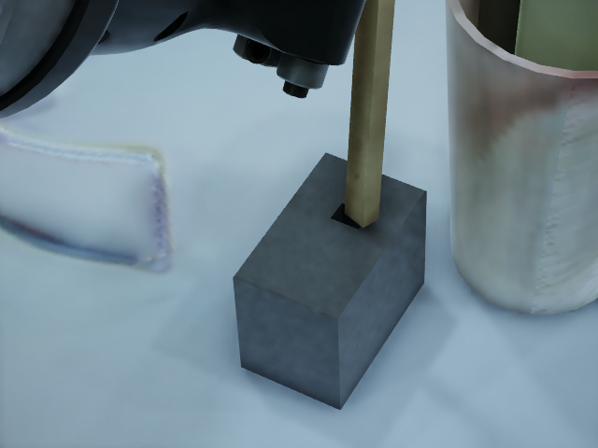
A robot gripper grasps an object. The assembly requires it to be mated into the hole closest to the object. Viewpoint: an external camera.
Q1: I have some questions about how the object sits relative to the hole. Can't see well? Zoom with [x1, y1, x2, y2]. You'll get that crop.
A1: [300, 110, 420, 230]
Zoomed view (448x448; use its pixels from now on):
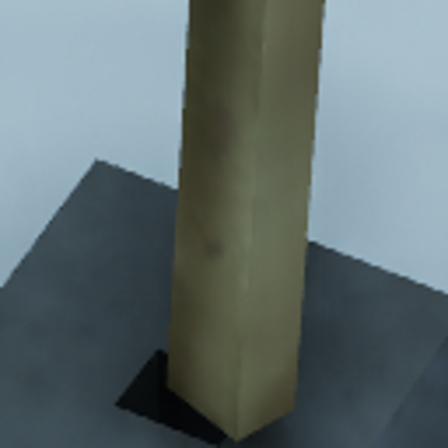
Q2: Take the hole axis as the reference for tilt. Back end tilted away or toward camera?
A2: away
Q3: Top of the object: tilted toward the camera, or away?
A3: Away
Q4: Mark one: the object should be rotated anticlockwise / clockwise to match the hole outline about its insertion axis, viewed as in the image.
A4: anticlockwise
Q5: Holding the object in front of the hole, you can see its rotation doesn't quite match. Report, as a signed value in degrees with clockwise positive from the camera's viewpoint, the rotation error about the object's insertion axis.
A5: +20 degrees
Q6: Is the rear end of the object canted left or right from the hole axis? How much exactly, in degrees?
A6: right, 3 degrees
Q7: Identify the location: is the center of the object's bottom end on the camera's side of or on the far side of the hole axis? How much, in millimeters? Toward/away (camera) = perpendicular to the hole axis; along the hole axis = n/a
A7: camera's side, 2.0 mm
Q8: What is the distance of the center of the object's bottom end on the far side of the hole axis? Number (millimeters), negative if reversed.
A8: -2.0
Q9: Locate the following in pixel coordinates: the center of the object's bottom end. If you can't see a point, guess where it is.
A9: (230, 398)
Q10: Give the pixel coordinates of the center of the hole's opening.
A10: (187, 397)
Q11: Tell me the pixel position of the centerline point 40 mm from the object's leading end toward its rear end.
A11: (253, 29)
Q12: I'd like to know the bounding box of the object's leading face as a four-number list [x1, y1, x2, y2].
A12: [166, 352, 293, 445]
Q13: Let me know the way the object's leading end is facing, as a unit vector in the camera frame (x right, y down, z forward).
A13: [-0.02, 0.70, 0.71]
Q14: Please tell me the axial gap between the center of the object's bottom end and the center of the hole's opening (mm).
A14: 2.1 mm
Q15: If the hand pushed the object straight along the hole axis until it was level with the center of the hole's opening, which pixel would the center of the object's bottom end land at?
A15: (230, 416)
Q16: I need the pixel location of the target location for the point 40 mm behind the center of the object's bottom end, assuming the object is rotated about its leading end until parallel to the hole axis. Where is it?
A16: (225, 54)
